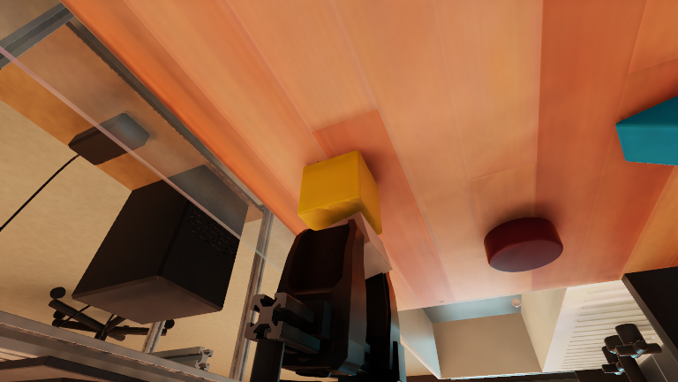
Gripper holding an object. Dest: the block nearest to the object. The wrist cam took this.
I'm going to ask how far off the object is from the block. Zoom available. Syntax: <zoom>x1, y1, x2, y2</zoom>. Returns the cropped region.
<zoom>260, 170, 430, 340</zoom>
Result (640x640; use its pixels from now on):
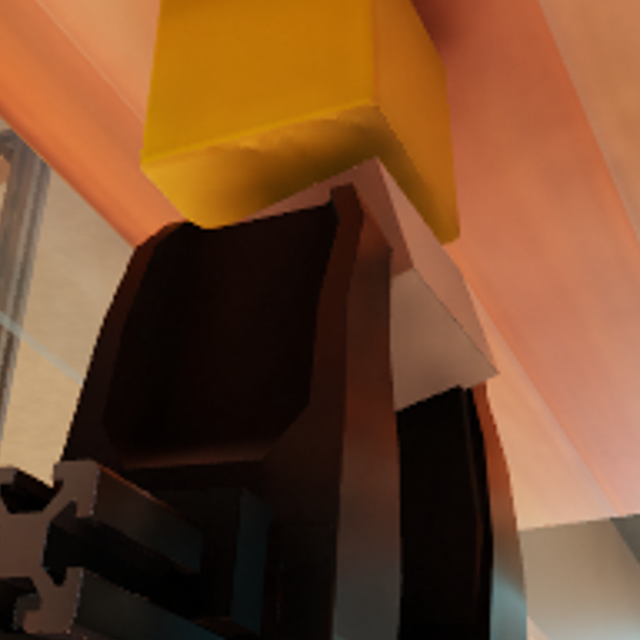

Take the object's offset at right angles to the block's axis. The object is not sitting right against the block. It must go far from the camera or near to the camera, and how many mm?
Near to the camera, by 2.9 mm.

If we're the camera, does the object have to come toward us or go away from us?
toward us

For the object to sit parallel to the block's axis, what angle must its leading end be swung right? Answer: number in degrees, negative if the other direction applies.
+13

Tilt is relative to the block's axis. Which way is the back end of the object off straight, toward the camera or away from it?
Toward the camera, by 2°.

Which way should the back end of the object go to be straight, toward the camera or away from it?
Away from the camera, by 2°.

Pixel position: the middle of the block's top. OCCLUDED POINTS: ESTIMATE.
(305, 207)

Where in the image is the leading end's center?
(309, 268)

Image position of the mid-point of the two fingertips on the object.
(335, 271)

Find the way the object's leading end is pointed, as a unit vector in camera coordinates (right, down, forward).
[-0.22, -0.72, 0.66]

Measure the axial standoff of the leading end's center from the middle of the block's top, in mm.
6.6

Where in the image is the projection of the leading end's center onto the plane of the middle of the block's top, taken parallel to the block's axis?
(309, 221)
